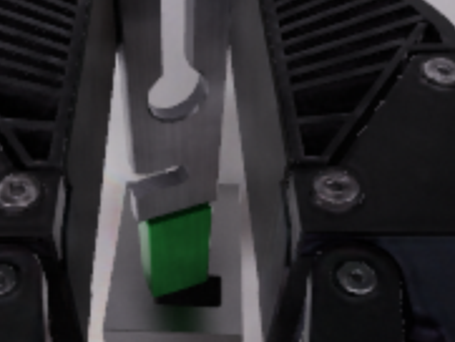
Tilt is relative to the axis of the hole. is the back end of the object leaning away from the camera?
no
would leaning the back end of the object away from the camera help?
yes
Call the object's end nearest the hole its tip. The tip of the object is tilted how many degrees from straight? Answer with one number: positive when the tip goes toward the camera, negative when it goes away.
-7°
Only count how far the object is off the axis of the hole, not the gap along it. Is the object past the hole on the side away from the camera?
Yes
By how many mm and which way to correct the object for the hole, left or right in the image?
4 mm right
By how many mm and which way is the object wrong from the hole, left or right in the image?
4 mm left
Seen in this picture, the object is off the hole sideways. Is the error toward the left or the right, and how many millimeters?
Toward the left, 4 mm
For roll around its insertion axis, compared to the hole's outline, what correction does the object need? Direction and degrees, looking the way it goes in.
Clockwise 24°
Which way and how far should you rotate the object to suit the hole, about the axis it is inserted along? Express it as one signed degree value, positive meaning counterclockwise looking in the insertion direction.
-24°
